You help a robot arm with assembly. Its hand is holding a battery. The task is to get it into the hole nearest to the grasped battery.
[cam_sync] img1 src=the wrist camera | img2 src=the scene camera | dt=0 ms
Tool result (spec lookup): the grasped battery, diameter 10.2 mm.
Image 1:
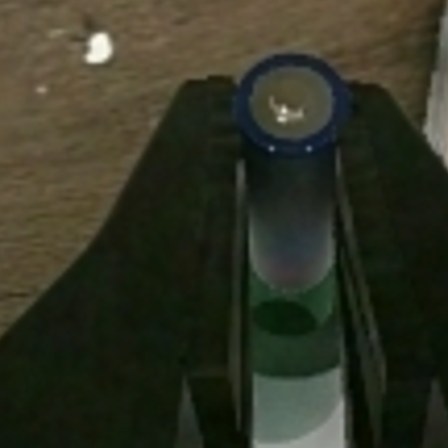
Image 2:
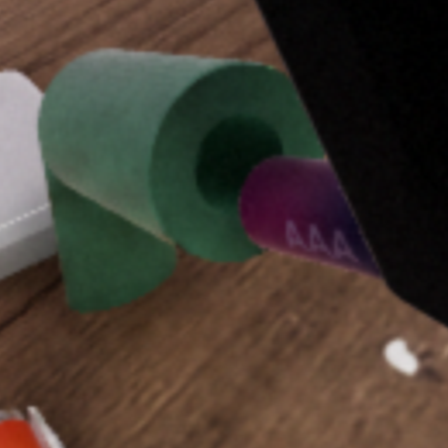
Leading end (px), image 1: (292, 255)
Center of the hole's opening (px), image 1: (288, 294)
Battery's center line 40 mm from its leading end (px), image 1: (291, 118)
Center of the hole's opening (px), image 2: (240, 164)
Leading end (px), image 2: (274, 202)
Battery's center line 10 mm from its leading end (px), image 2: (342, 214)
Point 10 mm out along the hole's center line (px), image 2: (296, 182)
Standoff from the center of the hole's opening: 5.4 mm
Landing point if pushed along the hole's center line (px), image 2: (245, 192)
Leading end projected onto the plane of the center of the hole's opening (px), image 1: (289, 271)
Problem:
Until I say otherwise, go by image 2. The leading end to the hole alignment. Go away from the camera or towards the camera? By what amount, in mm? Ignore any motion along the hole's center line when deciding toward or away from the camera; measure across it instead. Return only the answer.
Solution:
Towards, 1.9 mm
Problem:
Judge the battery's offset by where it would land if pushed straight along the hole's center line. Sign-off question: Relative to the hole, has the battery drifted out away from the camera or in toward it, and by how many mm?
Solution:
Out away from the camera, 1.9 mm
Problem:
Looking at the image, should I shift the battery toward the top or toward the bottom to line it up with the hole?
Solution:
Shift it toward the top of the image.
